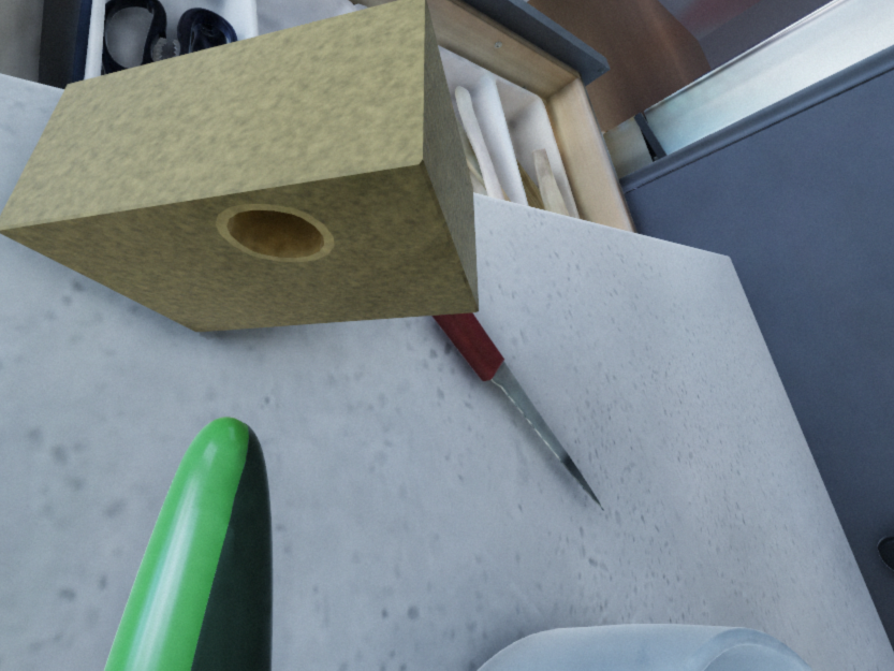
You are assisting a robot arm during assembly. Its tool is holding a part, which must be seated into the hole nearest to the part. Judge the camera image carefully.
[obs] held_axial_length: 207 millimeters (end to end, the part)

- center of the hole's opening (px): (276, 236)
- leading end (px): (230, 416)
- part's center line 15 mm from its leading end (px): (210, 541)
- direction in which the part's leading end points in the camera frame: [0.01, -0.90, 0.44]
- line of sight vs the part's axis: 83 degrees
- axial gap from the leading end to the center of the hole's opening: 29.5 mm
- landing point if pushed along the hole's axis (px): (265, 234)
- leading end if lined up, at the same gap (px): (243, 417)
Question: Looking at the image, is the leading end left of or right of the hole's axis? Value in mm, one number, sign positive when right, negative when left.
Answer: -1.9
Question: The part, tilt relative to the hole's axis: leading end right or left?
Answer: left
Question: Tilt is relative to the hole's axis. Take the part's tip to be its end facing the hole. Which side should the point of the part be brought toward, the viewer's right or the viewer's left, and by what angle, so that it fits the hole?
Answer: The viewer's right, 2°
